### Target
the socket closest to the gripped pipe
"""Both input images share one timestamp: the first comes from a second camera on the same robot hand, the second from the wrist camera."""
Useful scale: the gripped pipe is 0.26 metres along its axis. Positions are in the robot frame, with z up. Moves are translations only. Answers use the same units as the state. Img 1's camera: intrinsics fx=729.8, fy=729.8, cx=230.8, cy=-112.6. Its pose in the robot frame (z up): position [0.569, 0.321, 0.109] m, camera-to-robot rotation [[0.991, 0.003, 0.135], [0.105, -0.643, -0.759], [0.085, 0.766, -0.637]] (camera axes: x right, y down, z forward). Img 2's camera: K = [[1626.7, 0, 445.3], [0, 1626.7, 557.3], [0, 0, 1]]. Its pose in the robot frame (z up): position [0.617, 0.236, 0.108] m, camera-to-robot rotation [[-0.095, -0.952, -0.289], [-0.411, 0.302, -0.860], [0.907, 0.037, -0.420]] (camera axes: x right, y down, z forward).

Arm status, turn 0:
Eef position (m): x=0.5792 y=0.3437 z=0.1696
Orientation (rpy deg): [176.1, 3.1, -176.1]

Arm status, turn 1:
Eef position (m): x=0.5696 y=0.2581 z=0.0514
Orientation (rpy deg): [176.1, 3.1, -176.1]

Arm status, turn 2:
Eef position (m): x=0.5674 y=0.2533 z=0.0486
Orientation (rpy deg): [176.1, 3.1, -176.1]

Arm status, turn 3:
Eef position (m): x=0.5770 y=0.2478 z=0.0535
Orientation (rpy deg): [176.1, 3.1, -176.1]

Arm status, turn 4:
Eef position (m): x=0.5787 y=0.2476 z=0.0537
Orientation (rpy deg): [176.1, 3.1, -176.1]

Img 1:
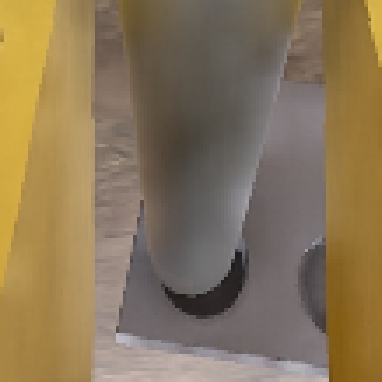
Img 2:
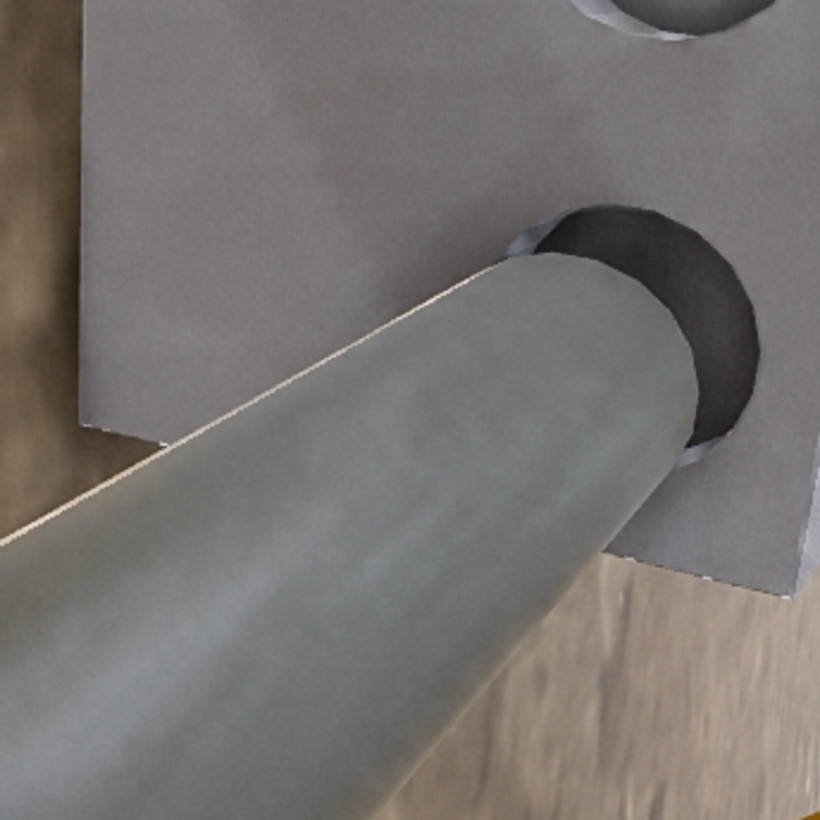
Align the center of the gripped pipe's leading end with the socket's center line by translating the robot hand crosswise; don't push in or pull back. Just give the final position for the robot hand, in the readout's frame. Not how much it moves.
x=0.5819 y=0.2476 z=0.0584
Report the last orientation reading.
[176.1, 3.1, -176.1]
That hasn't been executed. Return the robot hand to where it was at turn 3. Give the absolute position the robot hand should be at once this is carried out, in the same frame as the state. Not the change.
x=0.5770 y=0.2478 z=0.0535
